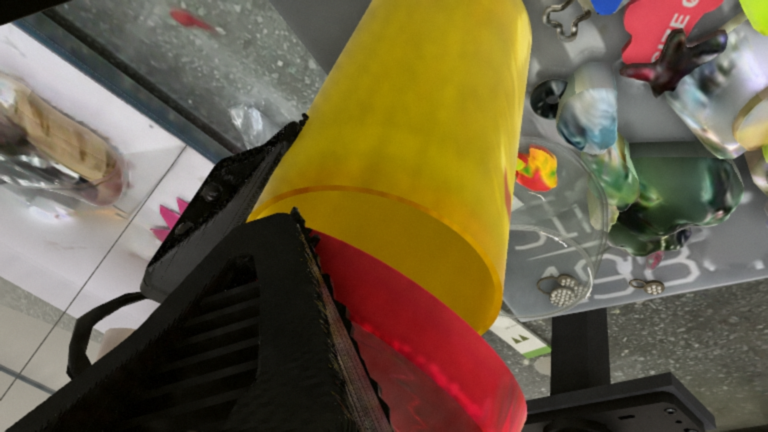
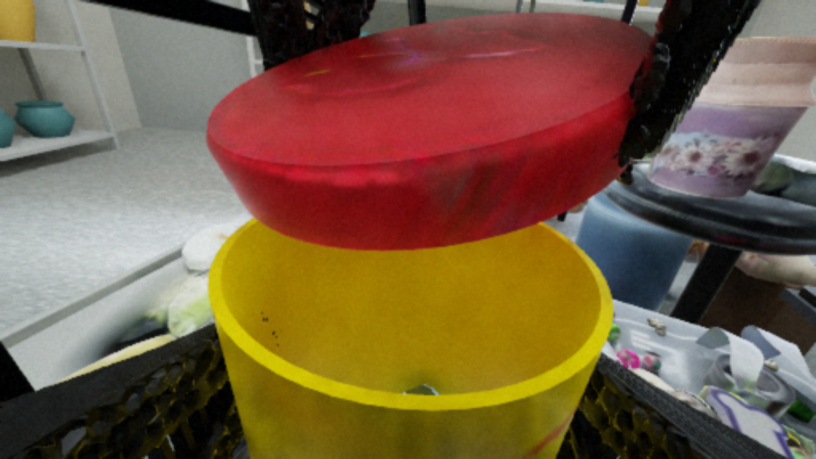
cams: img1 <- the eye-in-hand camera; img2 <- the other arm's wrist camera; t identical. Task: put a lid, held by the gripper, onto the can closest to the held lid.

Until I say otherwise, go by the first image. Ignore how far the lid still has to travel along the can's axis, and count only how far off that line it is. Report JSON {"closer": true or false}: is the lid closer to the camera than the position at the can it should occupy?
{"closer": true}
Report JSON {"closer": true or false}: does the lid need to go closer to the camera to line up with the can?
{"closer": false}
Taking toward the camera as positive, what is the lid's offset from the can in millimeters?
13.6 mm
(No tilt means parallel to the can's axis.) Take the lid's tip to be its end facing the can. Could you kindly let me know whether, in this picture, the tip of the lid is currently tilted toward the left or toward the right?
The tip is tilted toward the right.
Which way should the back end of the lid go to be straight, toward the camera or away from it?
Toward the camera, by 11°.
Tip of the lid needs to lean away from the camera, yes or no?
Yes
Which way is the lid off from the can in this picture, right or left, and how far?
Right, 4.4 mm
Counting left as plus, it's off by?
-4.4 mm
